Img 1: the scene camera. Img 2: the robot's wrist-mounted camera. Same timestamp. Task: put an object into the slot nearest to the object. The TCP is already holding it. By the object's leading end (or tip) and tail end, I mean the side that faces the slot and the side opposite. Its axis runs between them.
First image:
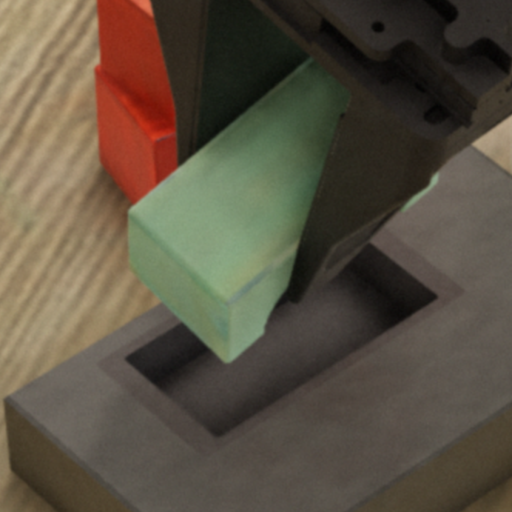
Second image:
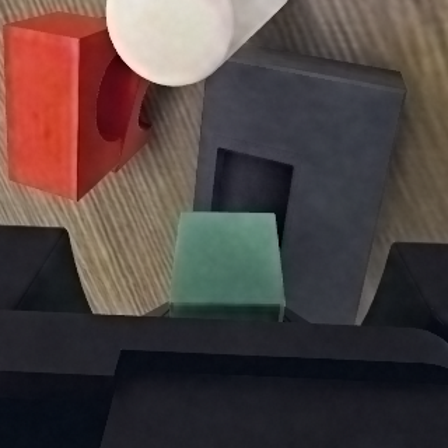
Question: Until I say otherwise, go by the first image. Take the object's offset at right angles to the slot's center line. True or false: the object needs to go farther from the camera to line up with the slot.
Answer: False
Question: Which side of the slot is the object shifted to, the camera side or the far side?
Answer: The far side, 1 mm.
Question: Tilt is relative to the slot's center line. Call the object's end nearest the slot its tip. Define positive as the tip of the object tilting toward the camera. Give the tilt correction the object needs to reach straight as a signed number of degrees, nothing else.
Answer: 21
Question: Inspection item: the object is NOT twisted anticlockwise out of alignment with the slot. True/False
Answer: False
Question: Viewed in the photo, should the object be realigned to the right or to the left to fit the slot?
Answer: Left
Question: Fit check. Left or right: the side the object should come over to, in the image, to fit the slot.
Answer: Left
